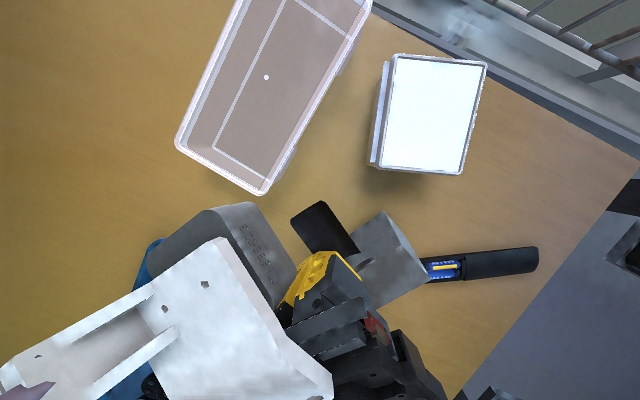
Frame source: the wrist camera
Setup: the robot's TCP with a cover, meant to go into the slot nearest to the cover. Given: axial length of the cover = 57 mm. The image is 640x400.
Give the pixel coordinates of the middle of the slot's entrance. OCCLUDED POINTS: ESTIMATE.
(360, 265)
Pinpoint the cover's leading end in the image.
(342, 260)
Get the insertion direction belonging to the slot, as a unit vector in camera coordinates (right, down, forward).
[0.66, 0.73, 0.15]
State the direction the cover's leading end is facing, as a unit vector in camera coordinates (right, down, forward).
[0.57, 0.80, 0.18]
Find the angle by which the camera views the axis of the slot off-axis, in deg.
60
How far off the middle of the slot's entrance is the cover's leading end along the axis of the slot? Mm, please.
15 mm
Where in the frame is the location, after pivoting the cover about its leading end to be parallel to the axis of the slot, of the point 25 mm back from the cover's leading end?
(324, 240)
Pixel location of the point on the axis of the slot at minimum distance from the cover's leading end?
(350, 253)
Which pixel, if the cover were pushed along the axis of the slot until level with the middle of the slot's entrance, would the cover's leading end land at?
(353, 271)
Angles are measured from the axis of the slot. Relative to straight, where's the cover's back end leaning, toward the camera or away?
It's leaning toward the camera.
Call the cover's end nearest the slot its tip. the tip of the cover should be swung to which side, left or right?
right
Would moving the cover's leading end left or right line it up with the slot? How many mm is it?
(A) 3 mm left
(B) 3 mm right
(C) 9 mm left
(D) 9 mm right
D
